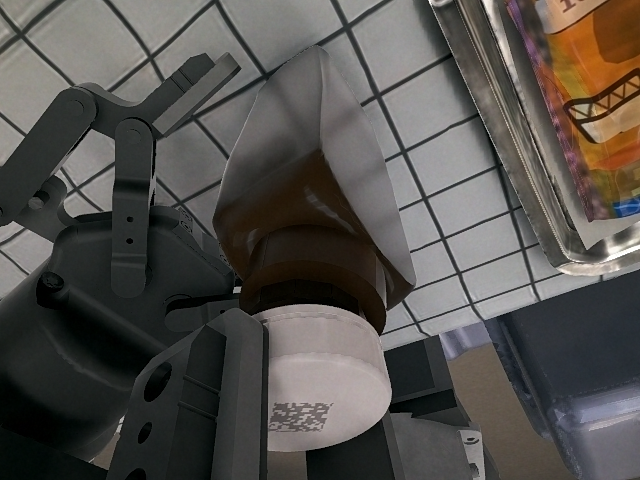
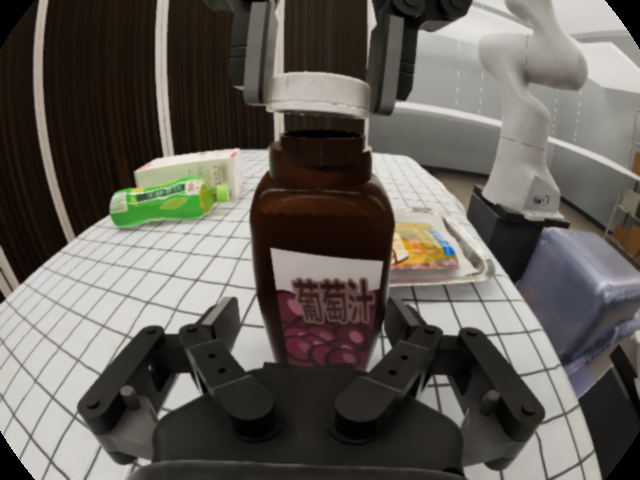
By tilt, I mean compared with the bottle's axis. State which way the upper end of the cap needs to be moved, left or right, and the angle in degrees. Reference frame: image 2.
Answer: Left, 4 degrees
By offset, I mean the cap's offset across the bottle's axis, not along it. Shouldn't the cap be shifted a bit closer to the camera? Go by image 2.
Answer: Yes
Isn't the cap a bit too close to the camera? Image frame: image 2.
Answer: No
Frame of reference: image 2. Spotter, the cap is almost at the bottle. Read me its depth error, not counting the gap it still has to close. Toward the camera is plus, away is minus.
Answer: -1 mm
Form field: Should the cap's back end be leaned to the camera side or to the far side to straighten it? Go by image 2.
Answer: The back end should be leaned 5° to the camera side.
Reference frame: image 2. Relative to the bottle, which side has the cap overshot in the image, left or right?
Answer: Left
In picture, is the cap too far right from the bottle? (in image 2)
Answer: No
